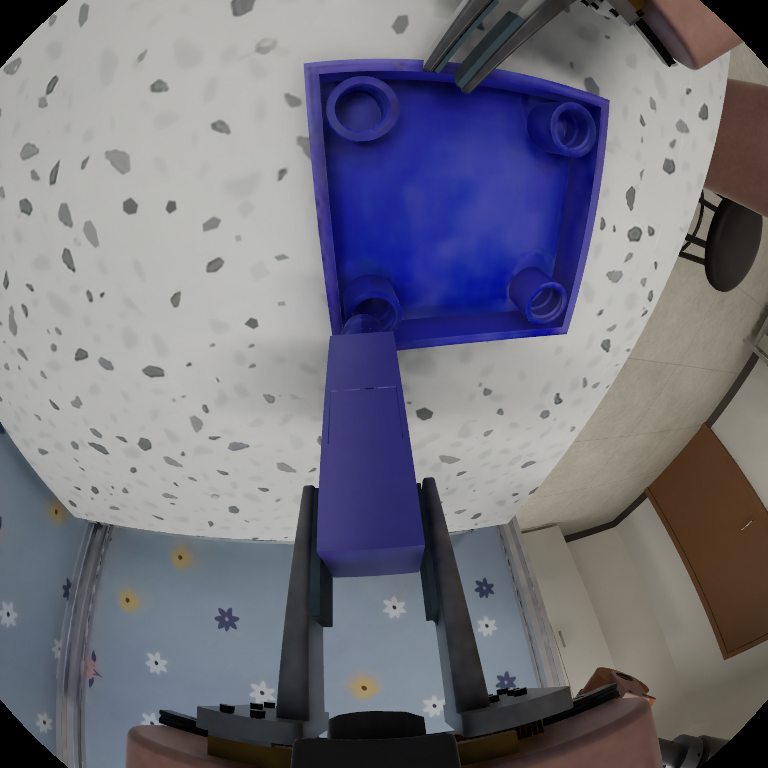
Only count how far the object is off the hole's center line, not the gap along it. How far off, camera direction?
1.4 mm too far from the camera.

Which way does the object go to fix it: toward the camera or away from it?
Toward the camera, 1.4 mm.

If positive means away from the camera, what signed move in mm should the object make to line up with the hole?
-1.4 mm

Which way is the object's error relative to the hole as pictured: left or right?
Left

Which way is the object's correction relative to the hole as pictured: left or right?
Right

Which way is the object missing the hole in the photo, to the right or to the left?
It's missing it to the left.

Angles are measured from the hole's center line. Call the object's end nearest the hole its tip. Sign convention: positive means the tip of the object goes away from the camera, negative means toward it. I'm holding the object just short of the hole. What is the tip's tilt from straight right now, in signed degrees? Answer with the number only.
-1.8

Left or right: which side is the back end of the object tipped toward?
Left
